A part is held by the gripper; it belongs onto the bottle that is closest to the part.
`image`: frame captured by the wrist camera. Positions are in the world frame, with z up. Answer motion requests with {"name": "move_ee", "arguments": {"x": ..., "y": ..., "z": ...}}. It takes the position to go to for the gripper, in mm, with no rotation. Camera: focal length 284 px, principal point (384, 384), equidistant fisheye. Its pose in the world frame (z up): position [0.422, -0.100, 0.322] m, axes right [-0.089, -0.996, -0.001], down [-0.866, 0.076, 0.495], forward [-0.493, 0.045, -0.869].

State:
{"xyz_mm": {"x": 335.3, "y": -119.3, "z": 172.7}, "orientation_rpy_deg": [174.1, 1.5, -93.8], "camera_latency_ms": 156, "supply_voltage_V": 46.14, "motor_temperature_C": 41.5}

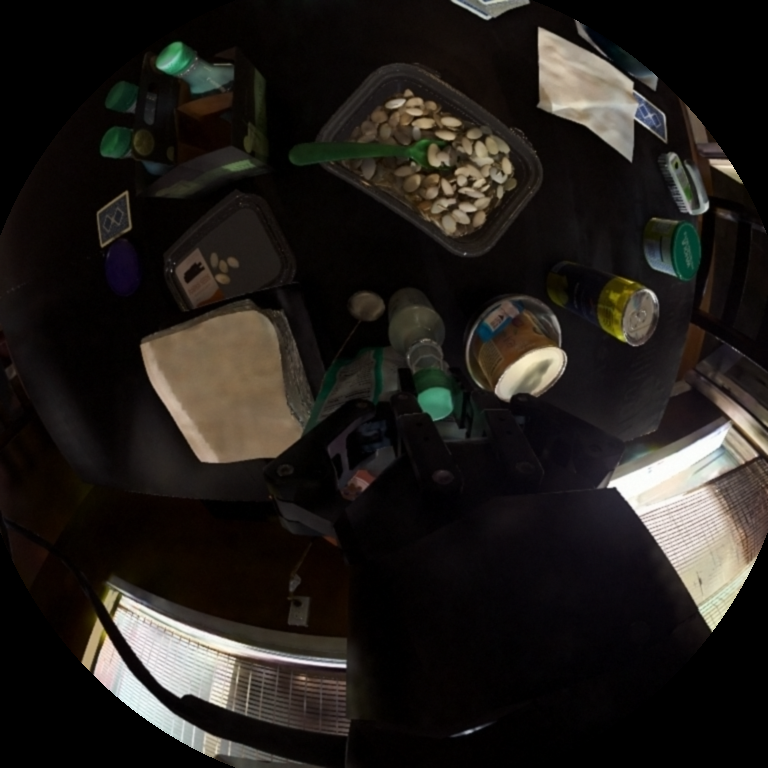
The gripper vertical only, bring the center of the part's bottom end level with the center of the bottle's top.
{"name": "move_ee", "arguments": {"x": 335.3, "y": -119.3, "z": 157.9}}
